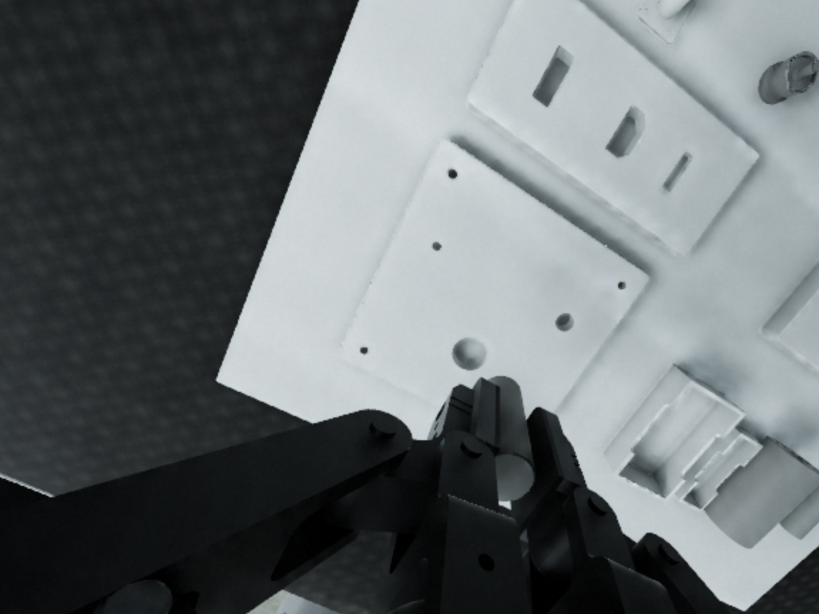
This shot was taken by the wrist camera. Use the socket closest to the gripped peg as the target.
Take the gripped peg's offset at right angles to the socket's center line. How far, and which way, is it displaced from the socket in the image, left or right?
13.8 mm right

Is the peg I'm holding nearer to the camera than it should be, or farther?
It's nearer than it should be.
